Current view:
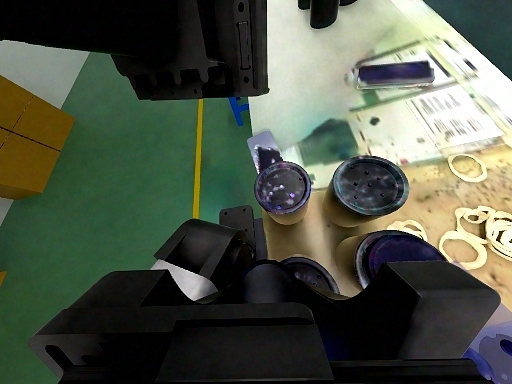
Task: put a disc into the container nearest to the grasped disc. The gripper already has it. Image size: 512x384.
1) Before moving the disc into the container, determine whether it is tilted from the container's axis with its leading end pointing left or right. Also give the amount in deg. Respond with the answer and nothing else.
13° left
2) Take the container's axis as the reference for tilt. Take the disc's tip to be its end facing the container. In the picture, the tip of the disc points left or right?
left
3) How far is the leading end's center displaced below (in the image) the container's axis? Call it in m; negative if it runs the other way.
-0.0050
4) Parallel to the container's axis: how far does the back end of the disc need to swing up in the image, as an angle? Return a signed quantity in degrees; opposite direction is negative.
-1
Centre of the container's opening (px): (301, 297)
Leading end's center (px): (267, 291)
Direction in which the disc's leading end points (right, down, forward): [0.04, 0.37, 0.93]
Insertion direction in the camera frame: [0.26, 0.33, 0.91]
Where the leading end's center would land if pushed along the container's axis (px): (269, 289)
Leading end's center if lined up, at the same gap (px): (301, 300)
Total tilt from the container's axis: 13°
